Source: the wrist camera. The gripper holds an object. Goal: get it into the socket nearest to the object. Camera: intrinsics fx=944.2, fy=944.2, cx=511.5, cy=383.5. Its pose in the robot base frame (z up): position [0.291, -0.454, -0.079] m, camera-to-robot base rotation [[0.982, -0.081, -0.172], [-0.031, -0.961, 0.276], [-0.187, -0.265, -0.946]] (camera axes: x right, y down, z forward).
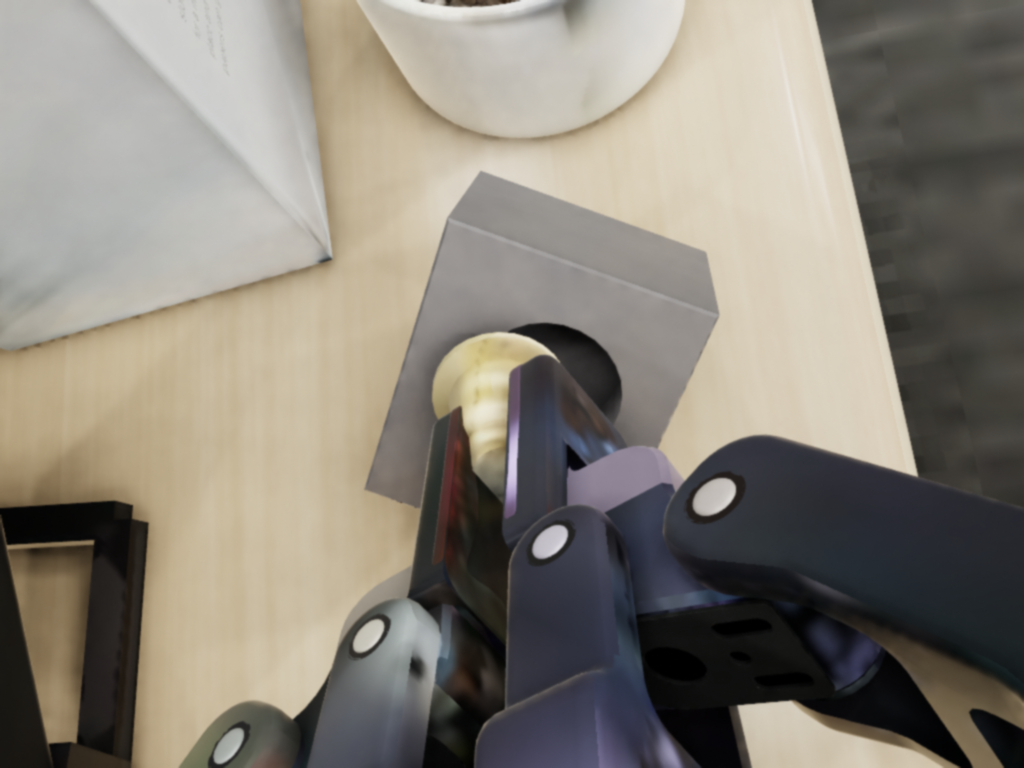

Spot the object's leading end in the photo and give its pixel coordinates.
(500, 392)

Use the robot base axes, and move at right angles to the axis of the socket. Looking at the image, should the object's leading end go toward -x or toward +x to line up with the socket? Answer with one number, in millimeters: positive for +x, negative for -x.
6.5

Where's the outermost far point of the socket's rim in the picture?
(529, 456)

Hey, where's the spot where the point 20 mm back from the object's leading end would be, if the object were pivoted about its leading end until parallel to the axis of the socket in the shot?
(480, 455)

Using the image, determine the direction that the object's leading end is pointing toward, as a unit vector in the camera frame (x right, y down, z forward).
[-0.01, -0.51, 0.86]

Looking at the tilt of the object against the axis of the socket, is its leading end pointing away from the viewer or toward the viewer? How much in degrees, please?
toward, 4 degrees

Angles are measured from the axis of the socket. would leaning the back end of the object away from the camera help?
no

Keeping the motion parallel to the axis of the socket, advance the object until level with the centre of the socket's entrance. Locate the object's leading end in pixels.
(503, 383)

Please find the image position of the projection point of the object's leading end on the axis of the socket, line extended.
(544, 402)

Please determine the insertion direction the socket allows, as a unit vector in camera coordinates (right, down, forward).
[0.12, -0.42, 0.90]

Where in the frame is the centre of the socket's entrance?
(546, 393)

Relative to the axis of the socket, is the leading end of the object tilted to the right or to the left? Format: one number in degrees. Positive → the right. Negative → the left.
-9

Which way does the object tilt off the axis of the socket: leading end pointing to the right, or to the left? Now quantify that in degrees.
left, 9 degrees

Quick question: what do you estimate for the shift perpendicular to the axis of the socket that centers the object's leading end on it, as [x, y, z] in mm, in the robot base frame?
[6.5, -1.7, -1.4]

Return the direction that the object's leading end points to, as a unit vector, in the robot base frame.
[-0.11, 0.73, -0.67]
